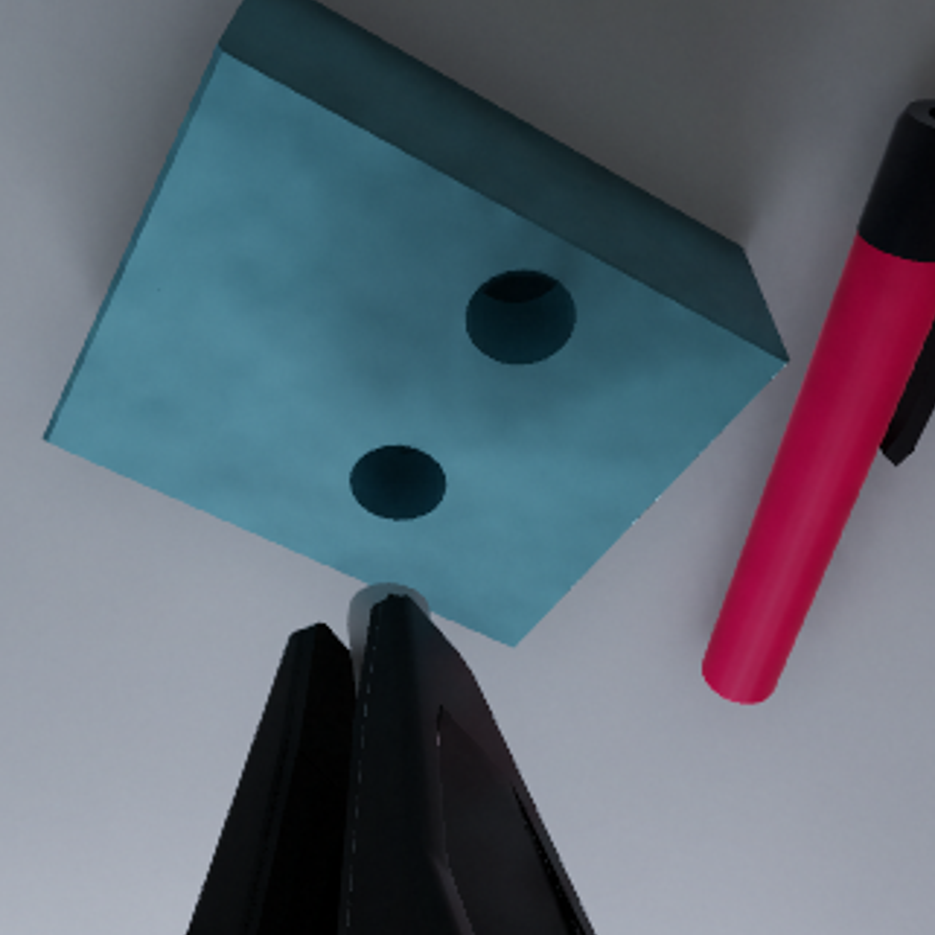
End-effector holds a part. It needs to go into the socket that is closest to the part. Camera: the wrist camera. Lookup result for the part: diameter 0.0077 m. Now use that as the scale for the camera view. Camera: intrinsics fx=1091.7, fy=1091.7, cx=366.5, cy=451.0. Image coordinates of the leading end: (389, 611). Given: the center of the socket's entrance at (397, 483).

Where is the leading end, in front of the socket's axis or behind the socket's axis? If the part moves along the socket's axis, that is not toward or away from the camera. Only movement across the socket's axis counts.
behind

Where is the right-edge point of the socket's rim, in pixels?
(446, 488)

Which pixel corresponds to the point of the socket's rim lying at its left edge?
(349, 479)

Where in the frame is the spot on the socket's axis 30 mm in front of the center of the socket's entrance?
(376, 721)

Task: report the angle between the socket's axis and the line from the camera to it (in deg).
39.5

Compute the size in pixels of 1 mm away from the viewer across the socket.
7.6

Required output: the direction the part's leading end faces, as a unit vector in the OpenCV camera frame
[0.07, -0.63, 0.77]

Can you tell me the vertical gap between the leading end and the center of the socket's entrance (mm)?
13.1

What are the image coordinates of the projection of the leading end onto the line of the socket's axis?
(390, 574)

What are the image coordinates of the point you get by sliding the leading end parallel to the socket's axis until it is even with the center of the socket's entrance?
(397, 519)

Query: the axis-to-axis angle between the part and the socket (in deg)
1.5
